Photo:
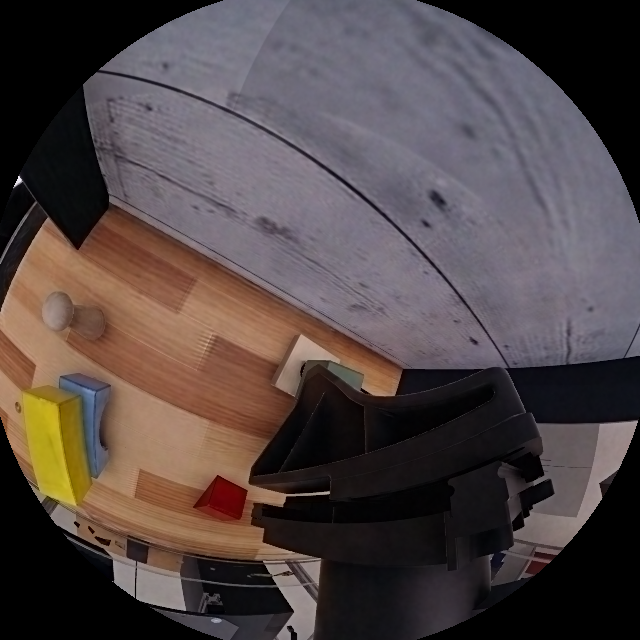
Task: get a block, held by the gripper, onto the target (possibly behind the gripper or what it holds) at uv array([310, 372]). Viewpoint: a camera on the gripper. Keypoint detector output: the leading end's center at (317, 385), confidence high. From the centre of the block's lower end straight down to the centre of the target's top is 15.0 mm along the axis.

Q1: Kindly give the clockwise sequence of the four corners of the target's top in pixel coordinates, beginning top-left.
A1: (300, 333), (341, 359), (319, 407), (274, 386)

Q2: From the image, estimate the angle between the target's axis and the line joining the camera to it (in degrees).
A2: 28.6

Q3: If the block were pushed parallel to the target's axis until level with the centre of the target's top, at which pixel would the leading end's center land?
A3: (307, 383)

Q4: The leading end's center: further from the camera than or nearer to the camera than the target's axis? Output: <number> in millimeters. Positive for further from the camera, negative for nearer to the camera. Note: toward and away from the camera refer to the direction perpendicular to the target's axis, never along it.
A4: -0.6

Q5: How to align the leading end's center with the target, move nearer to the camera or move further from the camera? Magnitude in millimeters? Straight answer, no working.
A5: 0.6 mm further

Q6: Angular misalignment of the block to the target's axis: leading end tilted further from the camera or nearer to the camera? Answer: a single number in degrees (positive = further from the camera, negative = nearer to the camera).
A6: 0.4

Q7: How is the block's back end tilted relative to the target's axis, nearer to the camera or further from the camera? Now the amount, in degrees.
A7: 0.4 degrees nearer

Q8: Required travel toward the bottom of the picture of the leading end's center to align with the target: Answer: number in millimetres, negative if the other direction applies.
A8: -8.8

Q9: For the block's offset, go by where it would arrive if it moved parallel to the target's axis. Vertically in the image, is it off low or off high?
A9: Low

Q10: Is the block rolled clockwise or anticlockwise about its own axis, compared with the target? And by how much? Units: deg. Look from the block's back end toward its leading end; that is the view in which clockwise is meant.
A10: 7.8 degrees anticlockwise

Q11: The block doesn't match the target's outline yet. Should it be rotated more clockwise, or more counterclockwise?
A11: It should be rotated more clockwise.
